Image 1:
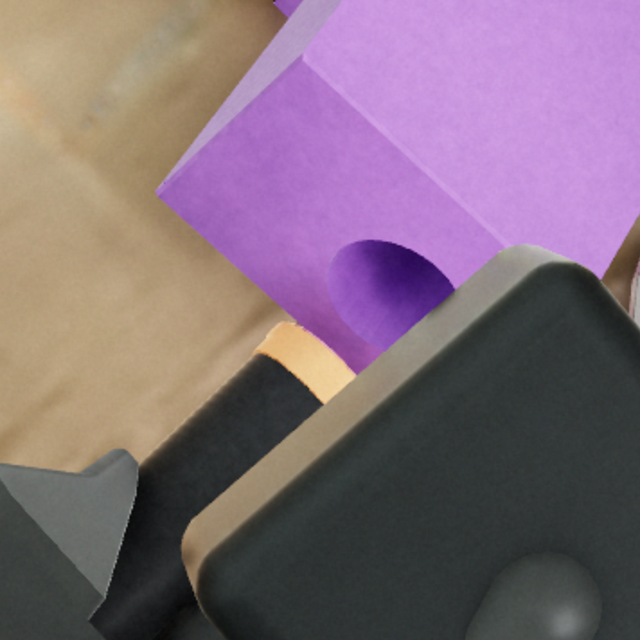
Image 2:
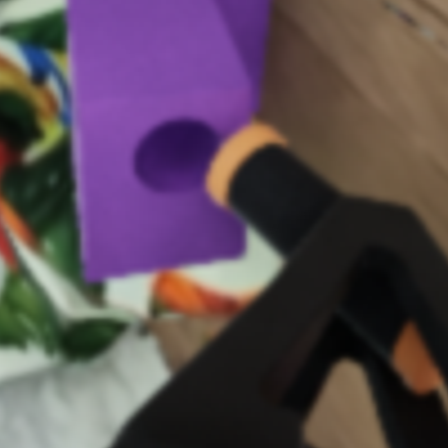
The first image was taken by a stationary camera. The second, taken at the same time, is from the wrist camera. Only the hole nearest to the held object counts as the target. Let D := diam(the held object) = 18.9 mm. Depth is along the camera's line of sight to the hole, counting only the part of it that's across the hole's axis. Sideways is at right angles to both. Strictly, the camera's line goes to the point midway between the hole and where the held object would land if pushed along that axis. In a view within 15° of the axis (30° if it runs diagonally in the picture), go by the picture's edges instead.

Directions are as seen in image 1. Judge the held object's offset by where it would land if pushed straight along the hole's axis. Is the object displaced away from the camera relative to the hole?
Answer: Yes
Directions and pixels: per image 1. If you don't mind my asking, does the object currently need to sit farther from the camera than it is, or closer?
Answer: closer
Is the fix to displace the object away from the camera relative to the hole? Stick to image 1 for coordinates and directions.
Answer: No
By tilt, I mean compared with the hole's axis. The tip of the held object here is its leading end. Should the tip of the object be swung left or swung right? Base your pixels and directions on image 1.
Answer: It should be swung left.
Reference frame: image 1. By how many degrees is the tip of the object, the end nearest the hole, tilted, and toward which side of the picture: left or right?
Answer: 12.5° to the right
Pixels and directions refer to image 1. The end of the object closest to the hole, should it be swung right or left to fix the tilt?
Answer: It should be swung left.
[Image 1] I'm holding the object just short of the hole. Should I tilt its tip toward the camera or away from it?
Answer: Away from the camera.
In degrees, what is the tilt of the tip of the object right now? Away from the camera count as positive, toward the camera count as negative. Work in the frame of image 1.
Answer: -25.8°
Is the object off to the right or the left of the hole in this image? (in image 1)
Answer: The left
